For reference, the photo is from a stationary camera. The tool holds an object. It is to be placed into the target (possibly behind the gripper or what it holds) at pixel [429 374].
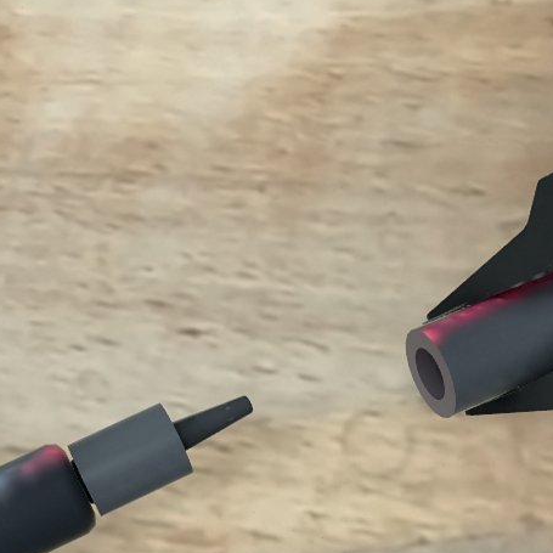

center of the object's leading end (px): (249, 403)
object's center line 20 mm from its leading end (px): (129, 459)
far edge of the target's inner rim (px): (419, 377)
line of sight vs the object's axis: 81°
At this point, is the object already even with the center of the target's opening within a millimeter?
no
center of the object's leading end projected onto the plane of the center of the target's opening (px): (418, 333)
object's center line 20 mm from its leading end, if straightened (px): (127, 453)
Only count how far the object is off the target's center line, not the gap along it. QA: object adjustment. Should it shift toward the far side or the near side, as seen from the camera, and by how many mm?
Far side, 2.3 mm
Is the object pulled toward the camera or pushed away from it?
pulled
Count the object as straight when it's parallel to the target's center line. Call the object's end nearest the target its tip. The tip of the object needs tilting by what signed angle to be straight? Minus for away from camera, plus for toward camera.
-4°
